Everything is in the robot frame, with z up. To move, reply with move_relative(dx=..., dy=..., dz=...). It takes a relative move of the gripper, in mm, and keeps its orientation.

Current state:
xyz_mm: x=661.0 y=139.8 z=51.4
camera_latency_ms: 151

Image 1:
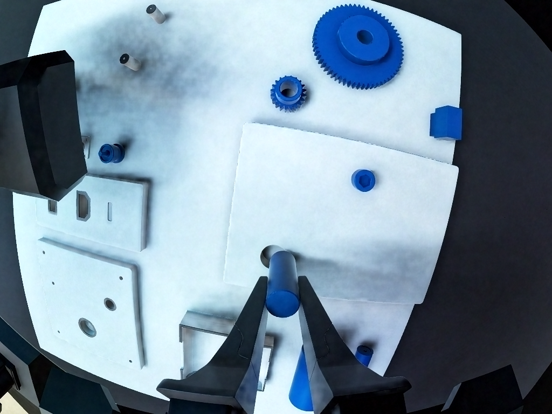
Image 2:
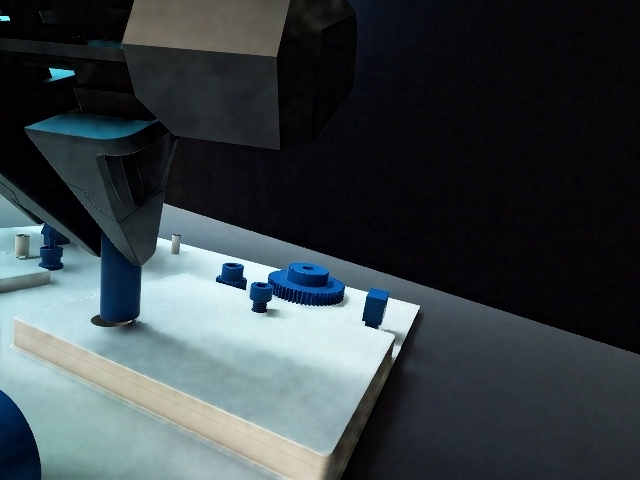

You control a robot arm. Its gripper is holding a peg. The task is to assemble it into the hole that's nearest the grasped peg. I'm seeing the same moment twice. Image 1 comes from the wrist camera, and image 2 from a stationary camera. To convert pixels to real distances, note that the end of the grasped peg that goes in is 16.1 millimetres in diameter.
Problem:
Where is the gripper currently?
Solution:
x=661.0 y=139.8 z=51.4
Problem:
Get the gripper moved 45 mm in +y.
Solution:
move_relative(dx=0.0, dy=45.0, dz=0.0)
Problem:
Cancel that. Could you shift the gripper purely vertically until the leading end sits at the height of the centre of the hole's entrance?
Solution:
move_relative(dx=0.0, dy=0.0, dz=-3.7)
